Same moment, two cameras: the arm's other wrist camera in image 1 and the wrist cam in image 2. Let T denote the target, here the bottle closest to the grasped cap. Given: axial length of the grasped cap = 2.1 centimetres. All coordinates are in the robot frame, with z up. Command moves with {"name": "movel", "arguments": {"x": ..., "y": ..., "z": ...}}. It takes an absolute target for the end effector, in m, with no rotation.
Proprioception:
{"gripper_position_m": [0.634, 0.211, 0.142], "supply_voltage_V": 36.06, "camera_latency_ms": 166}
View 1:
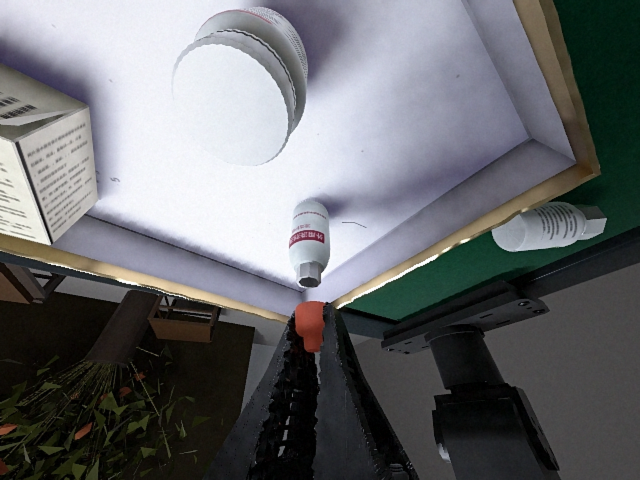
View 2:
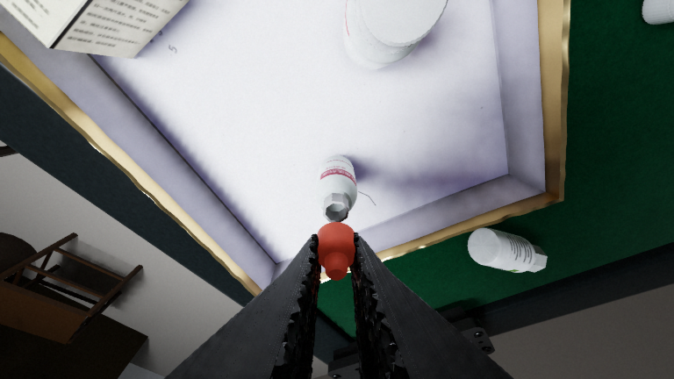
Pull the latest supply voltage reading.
36.06 V
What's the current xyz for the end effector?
[0.634, 0.211, 0.142]
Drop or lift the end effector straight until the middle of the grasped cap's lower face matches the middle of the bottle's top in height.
{"name": "movel", "arguments": {"x": 0.634, "y": 0.211, "z": 0.129}}
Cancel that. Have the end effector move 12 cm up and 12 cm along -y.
{"name": "movel", "arguments": {"x": 0.634, "y": 0.091, "z": 0.262}}
